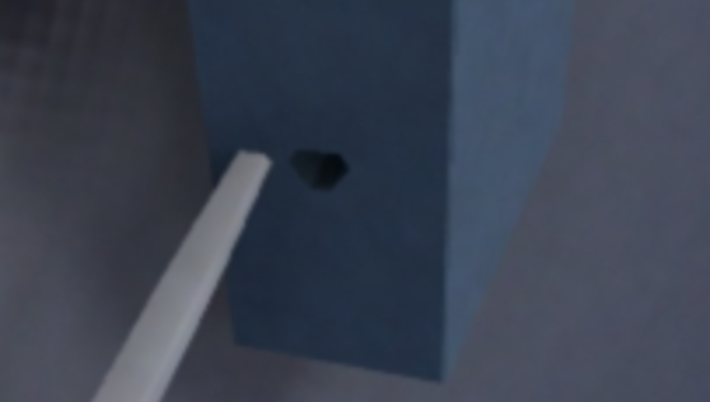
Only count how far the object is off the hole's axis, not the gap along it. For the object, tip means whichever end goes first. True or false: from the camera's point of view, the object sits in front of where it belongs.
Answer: True

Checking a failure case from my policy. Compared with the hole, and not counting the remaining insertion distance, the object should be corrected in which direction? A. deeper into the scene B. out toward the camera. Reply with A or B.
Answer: A

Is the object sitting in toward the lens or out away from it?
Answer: in

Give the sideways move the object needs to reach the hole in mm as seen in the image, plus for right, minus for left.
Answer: +5.8 mm

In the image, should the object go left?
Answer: No
